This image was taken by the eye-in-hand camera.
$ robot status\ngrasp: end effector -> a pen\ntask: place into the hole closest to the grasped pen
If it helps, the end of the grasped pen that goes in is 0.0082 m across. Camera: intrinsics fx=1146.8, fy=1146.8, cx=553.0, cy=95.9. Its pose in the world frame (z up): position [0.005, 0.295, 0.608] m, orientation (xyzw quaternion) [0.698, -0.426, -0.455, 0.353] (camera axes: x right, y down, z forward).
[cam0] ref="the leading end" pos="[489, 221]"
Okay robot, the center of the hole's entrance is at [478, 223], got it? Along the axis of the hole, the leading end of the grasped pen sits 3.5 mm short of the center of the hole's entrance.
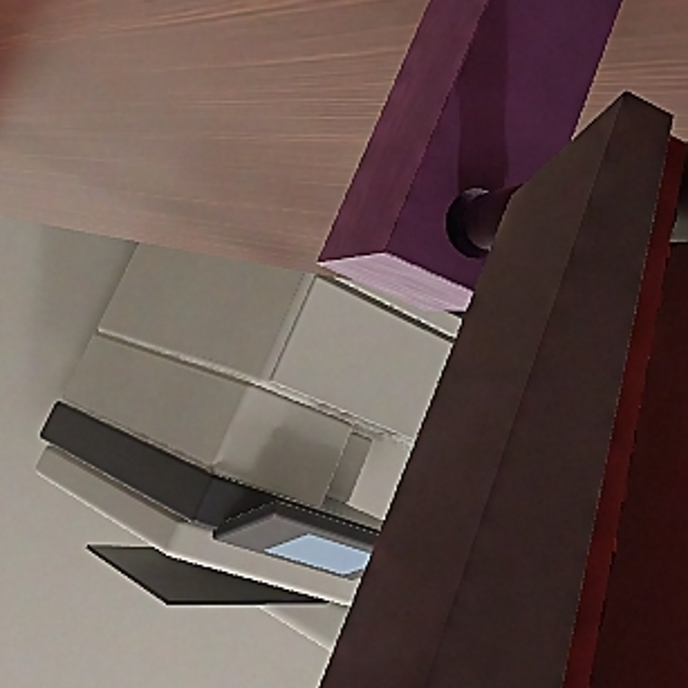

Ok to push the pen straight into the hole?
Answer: Not yet. Swing the pen's rear end 6° further from the camera, pivoting on its leading end. Then push it straight in.
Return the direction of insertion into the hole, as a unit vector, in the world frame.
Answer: [-0.97, 0.25, 0.00]
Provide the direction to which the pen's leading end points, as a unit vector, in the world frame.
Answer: [-0.98, 0.16, -0.07]
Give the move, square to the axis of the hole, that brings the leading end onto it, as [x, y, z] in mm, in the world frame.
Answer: [0.0, 0.2, 0.2]
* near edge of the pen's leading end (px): [461, 226]
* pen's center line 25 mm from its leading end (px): [548, 212]
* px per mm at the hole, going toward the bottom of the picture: 6.9
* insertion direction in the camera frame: [-0.44, 0.17, 0.88]
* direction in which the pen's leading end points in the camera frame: [-0.34, 0.15, 0.93]
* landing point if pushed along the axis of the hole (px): [479, 222]
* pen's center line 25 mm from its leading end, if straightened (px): [569, 206]
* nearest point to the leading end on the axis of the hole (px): [487, 222]
